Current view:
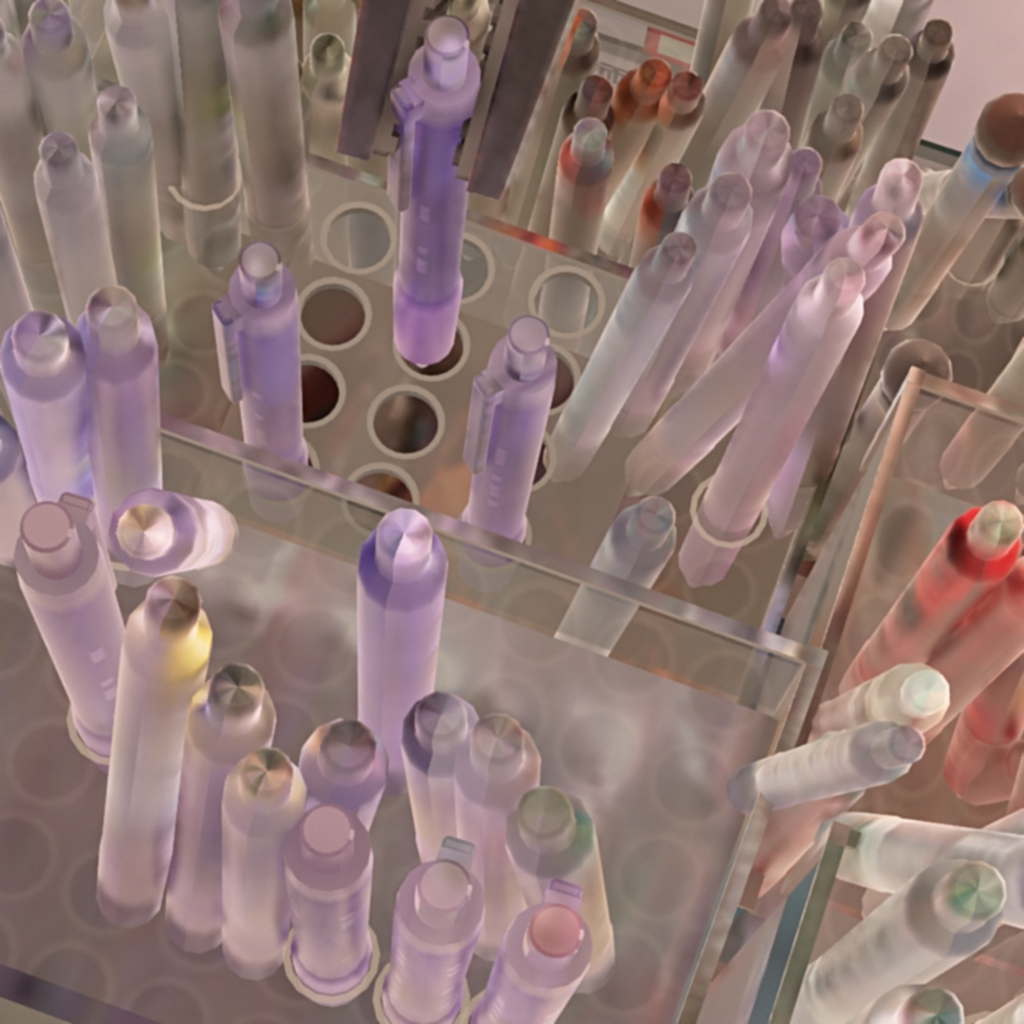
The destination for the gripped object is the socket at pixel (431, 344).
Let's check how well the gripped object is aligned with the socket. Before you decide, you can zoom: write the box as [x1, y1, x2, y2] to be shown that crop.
[310, 320, 500, 510]
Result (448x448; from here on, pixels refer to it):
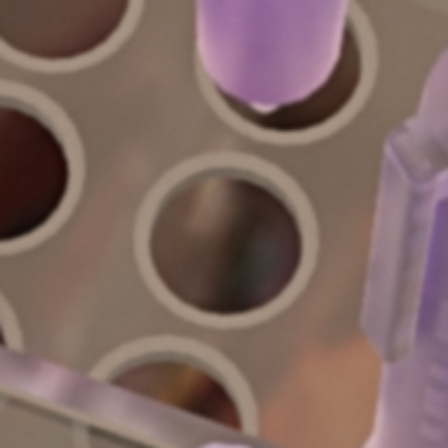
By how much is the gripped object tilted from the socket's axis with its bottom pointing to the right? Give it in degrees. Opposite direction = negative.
0
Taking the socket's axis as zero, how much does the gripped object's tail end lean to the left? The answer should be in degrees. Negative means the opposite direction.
0
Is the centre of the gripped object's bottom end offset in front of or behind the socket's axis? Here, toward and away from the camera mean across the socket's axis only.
In front
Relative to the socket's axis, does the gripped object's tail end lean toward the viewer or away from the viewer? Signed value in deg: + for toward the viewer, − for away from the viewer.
0
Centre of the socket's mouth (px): [286, 57]
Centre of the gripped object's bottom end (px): [264, 103]
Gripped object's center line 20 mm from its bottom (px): [270, 20]
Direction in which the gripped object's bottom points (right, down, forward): [-0.05, 0.25, 0.97]
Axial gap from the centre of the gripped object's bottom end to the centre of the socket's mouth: 0.0049 m
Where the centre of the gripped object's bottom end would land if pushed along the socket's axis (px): [262, 122]
